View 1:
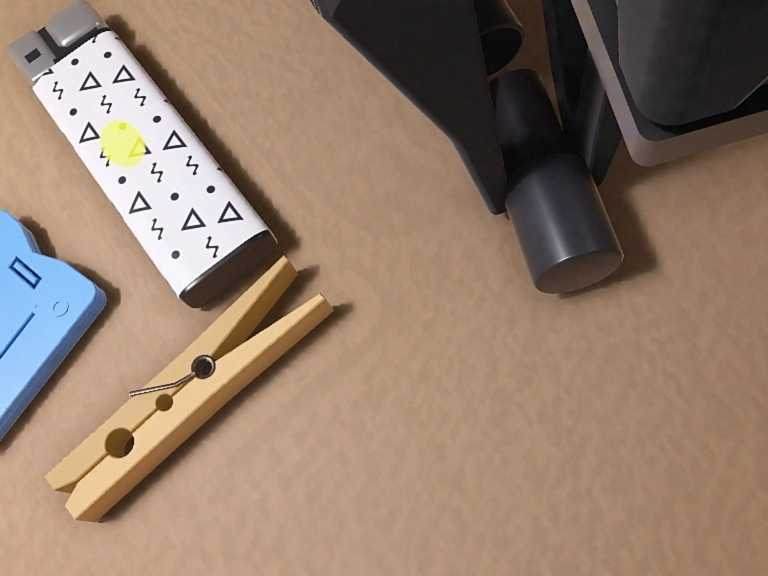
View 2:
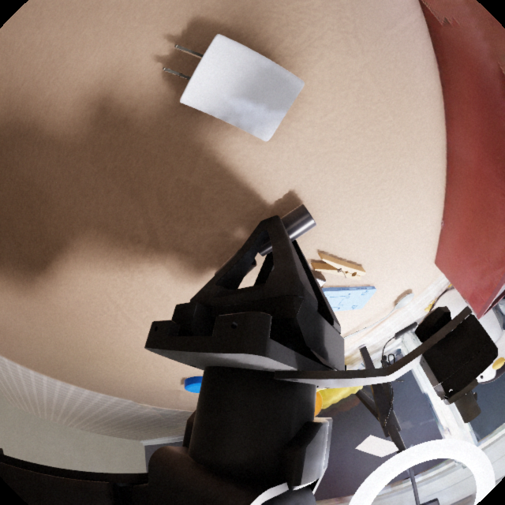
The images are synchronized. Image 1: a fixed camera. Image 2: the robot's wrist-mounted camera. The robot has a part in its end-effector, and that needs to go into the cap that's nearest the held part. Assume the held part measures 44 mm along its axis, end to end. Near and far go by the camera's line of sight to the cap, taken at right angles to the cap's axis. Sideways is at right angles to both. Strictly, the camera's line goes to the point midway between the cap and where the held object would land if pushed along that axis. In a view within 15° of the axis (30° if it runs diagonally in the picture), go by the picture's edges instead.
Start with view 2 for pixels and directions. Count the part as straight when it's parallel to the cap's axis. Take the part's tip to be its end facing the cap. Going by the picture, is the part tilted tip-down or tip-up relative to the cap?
tip-up

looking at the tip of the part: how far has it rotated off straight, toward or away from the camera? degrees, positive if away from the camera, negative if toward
-4°

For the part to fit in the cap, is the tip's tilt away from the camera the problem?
No

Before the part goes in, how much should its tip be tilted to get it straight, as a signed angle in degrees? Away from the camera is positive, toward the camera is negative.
+4°
